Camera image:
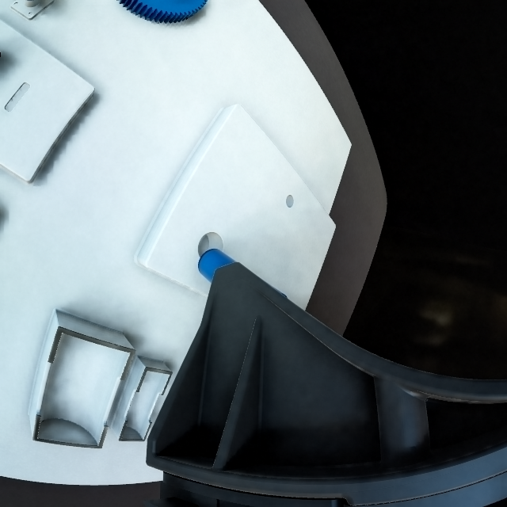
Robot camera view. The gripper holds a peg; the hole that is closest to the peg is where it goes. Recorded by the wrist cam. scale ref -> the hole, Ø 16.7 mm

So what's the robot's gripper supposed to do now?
Swing the peg's rear end 12.9 deg toward the top of the picture and 3.4 deg away from the viewer, pivoting on its leading end. Move the peg 0.0076 m toward the top of the picture and 0.0030 m away from the viewer. Then push it straight in.
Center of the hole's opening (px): (211, 247)
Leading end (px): (211, 262)
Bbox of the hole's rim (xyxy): [198, 232, 223, 262]
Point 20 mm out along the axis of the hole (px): (235, 253)
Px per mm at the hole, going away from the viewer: 1.5
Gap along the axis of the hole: 0.0076 m
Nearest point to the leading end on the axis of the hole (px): (219, 249)
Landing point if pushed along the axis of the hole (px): (203, 260)
